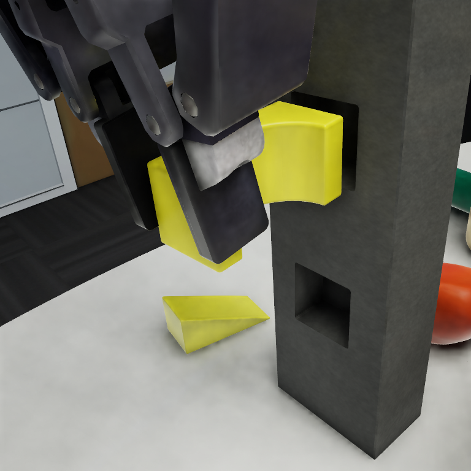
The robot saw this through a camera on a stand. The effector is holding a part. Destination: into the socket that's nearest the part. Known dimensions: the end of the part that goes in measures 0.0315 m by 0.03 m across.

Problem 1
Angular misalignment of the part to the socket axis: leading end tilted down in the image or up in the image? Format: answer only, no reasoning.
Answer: up
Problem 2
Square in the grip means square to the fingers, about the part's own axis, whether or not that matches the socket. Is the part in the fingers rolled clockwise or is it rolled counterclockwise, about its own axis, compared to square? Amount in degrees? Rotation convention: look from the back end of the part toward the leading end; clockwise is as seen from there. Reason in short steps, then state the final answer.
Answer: Across its leading end, its midline runs from (309, 106) to (310, 185)
Square in the fingers, that would run from (304, 105) to (315, 187)
So it's rolled about 8° clockwise
Final answer: clockwise, 8°
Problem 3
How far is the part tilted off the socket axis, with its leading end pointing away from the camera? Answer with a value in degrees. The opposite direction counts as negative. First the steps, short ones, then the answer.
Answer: If it were straight, the part would be seen about 47° from end-on
It's seen about 46° from end-on
Its back end leans 47 - 46 = 1° closer to the camera, so its leading end points farther from the camera
Final answer: 1
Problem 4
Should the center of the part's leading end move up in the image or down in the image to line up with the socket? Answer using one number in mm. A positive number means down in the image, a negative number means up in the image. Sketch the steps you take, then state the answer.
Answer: Leading end at (310, 147), socket at (322, 141)
Gap along the axis ≈ 6.6 mm
Pushed straight in, it lands at (322, 142)
Its miss has a component of 1.2 px down in the image
Scale that way ≈ 2.73 px/mm
Offset = 1.2 / 2.73 = 0.4 mm
Final answer: -0.4
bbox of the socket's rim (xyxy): [289, 88, 359, 194]
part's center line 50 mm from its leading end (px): (207, 204)
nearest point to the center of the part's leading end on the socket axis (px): (309, 146)
